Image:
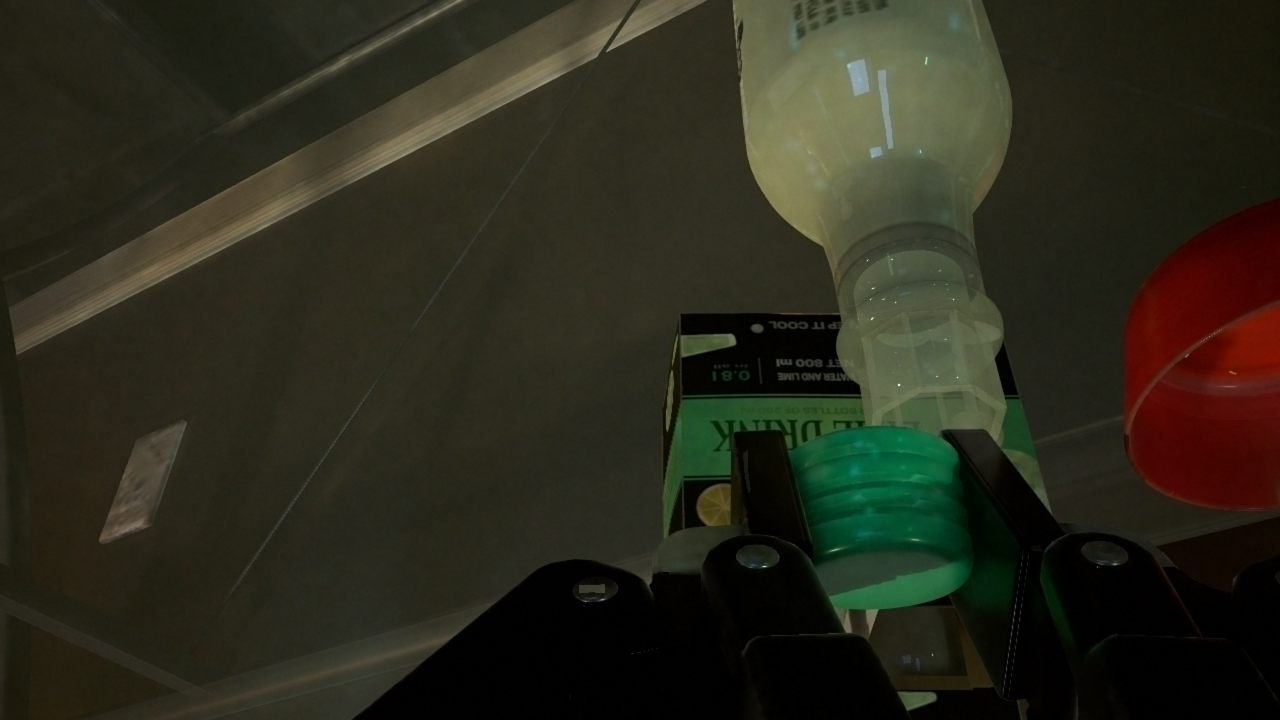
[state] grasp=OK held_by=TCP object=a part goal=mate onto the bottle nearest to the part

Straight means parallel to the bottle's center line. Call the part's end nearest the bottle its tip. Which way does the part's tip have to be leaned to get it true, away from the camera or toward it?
Away
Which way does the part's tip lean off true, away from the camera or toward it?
Toward
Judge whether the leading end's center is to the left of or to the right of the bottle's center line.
left
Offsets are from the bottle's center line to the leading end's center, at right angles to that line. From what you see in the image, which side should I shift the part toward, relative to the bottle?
The right
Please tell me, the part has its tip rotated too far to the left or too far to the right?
Too far to the right.
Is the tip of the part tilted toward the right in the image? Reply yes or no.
yes
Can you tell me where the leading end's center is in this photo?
(867, 464)
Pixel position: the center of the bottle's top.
(936, 426)
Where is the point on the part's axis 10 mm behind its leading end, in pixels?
(874, 529)
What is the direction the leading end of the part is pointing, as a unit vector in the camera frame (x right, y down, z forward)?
[0.01, -0.85, 0.52]
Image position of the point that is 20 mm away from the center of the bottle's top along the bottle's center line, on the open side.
(960, 545)
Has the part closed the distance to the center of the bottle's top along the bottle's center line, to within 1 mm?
no
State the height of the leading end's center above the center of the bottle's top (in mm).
6.4
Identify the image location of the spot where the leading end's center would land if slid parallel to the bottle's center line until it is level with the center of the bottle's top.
(861, 428)
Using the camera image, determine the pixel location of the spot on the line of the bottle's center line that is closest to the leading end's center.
(943, 462)
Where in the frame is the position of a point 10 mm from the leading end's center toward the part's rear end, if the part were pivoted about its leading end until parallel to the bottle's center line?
(875, 524)
